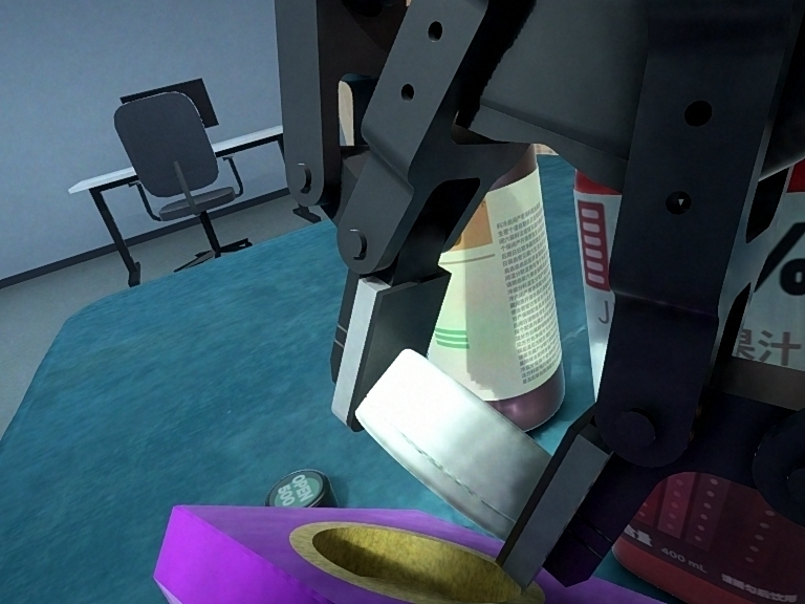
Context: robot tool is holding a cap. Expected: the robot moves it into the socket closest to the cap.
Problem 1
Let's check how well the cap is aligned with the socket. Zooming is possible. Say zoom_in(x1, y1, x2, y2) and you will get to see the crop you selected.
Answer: zoom_in(270, 224, 650, 604)
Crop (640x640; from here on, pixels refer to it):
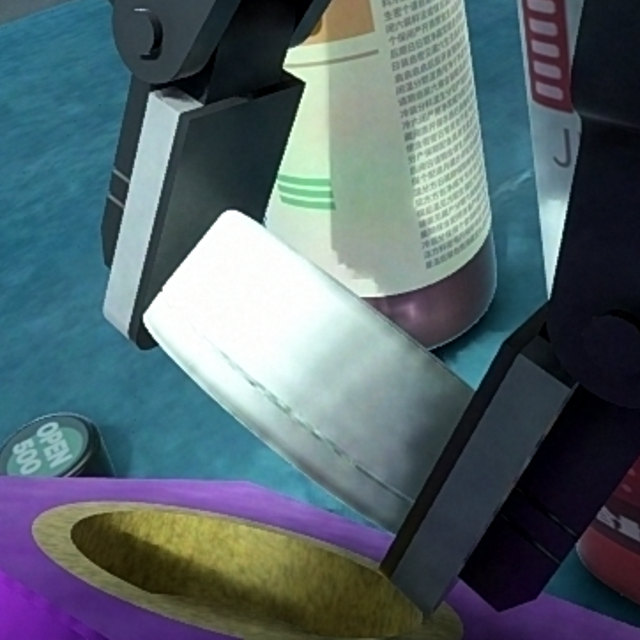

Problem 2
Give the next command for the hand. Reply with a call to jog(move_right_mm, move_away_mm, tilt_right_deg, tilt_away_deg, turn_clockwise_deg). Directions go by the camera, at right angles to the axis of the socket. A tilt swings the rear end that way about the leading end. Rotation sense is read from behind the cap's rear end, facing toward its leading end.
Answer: jog(0.0, 0.0, -26, 2, 0)
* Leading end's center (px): (272, 419)
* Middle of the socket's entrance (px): (244, 564)
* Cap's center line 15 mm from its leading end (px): (345, 320)
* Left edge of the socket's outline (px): (75, 523)
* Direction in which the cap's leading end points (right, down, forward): [-0.61, 0.78, -0.10]
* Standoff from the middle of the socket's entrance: 16.7 mm
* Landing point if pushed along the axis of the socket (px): (244, 564)
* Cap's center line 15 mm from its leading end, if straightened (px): (295, 297)
